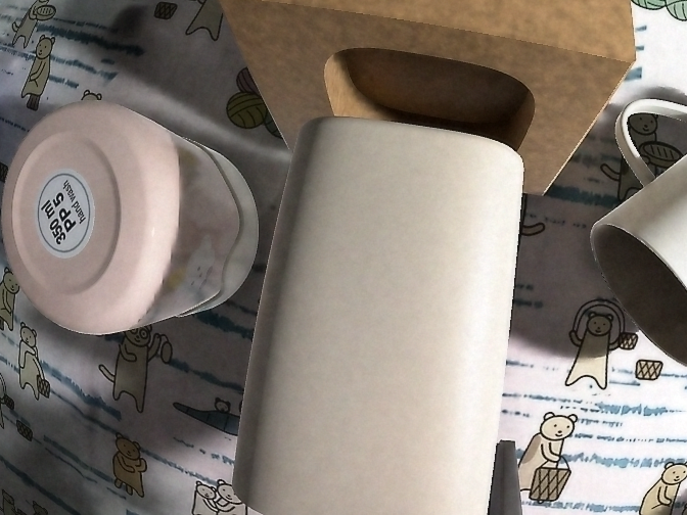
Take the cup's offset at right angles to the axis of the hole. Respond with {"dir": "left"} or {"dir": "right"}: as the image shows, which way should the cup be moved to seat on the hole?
{"dir": "right"}
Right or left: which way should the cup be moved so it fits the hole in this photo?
right
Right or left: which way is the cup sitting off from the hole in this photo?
left
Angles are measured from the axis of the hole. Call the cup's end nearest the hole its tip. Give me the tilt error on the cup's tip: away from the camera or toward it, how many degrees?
Toward the camera, 7°
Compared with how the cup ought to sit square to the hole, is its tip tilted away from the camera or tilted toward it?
Toward it
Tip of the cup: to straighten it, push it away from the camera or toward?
Away
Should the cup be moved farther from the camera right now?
Yes
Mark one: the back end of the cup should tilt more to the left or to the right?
left
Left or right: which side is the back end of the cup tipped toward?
Right
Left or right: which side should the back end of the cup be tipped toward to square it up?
Left
